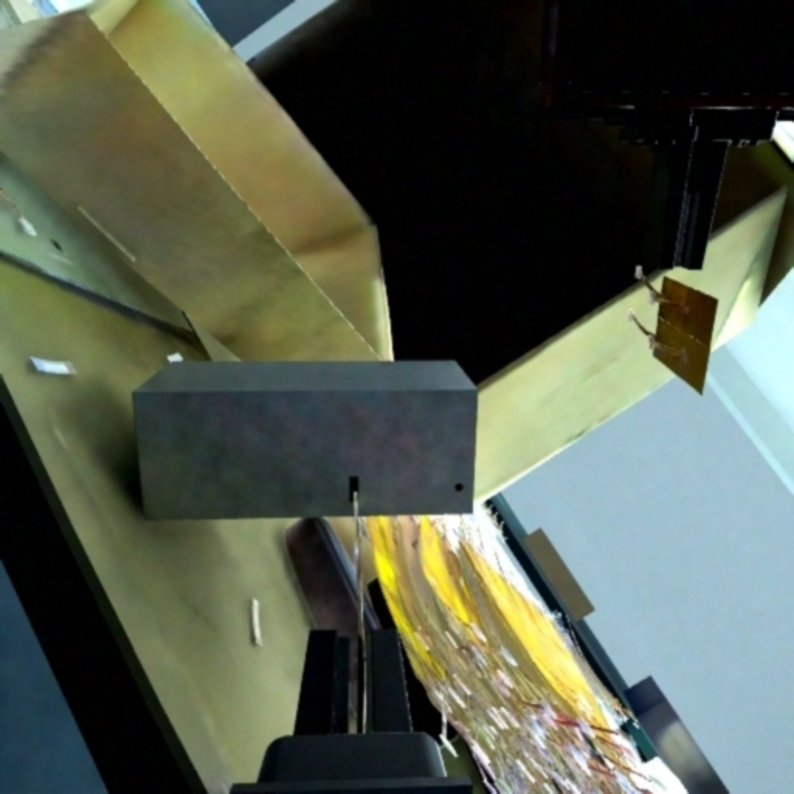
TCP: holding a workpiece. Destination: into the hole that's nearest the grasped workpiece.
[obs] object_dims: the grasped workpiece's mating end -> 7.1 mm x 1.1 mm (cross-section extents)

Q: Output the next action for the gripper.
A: Tilt the workpiece's back end 4.4° nearer to the camera, pivoting on its leading end. Shift the workpiece 0.004 m nearer to the camera. Then push it straight in.

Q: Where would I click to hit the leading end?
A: (355, 500)

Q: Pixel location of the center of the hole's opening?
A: (354, 489)

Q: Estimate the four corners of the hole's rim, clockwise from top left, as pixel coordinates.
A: (349, 477), (358, 477), (358, 501), (349, 501)

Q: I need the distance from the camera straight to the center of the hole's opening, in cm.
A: 23.9 cm

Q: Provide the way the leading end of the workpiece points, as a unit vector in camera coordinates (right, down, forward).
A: [-0.07, -0.33, 0.94]

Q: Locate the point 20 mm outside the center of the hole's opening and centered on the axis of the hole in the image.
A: (354, 512)

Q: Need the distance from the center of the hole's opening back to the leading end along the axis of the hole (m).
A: 0.001 m

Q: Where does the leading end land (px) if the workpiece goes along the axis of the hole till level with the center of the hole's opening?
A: (355, 499)

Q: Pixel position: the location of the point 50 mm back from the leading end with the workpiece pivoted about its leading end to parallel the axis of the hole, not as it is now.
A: (357, 570)

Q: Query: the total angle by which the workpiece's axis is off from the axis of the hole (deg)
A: 4.4°
